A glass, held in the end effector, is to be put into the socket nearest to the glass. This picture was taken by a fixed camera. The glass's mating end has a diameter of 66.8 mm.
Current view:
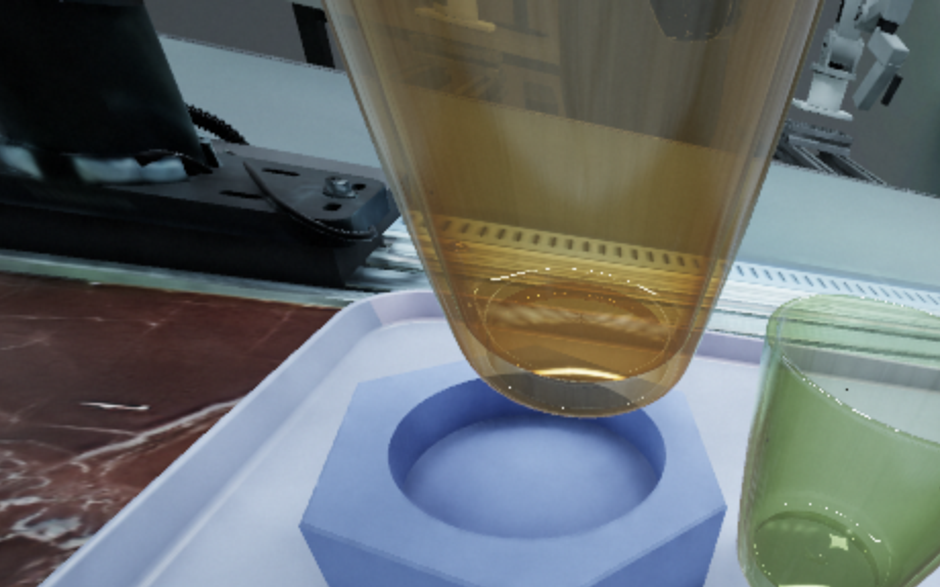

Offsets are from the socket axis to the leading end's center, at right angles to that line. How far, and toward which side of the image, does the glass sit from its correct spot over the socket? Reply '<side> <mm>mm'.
right 11.6mm

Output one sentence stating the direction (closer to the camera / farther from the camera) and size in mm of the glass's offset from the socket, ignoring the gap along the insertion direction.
The glass is 23.9 mm farther from the camera.

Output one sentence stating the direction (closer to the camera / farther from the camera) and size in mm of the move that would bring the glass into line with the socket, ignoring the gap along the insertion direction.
Move it 23.9 mm closer to the camera.

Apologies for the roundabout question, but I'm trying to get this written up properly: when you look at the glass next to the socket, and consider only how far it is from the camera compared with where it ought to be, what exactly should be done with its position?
Move it closer to the camera

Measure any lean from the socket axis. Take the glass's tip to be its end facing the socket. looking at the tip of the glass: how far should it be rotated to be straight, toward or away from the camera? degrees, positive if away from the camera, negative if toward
-8°

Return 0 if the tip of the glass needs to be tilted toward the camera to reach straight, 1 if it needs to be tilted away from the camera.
0
